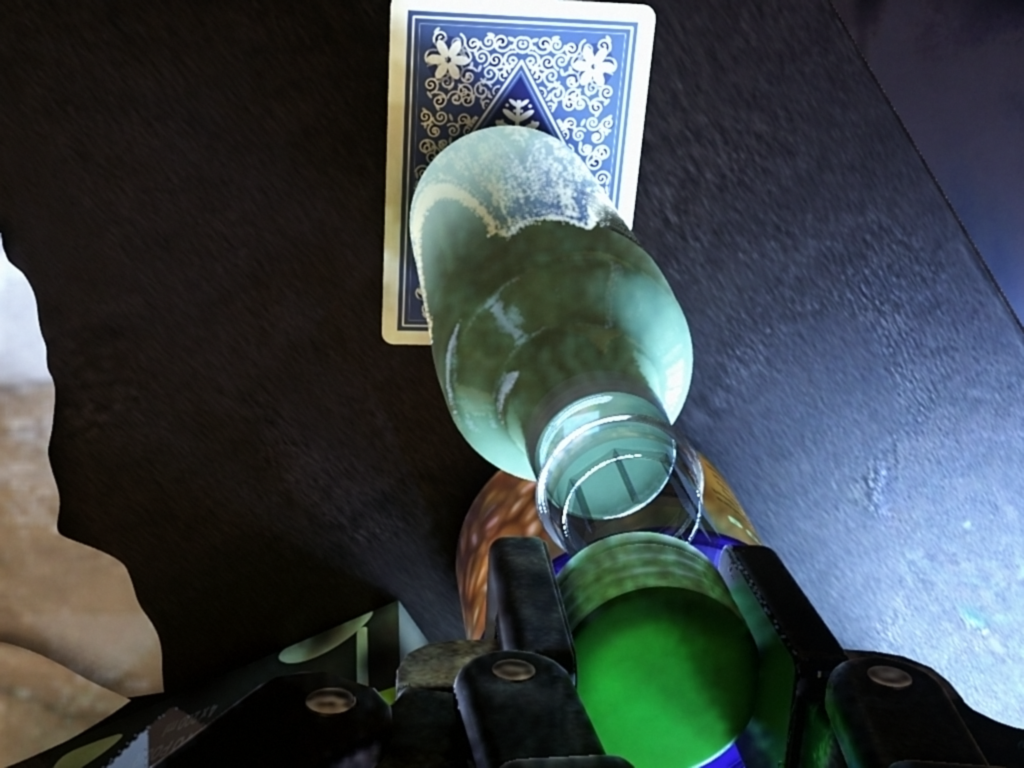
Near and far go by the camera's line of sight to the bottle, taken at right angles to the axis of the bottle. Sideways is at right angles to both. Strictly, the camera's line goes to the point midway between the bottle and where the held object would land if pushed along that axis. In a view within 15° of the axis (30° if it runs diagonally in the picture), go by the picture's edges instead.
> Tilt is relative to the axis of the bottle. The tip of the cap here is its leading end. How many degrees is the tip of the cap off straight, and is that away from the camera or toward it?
12°, away from the camera

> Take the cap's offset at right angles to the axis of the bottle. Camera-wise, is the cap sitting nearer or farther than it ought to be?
farther

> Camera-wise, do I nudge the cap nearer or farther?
nearer

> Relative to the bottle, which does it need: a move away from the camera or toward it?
toward

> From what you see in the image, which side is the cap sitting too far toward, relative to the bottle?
The left
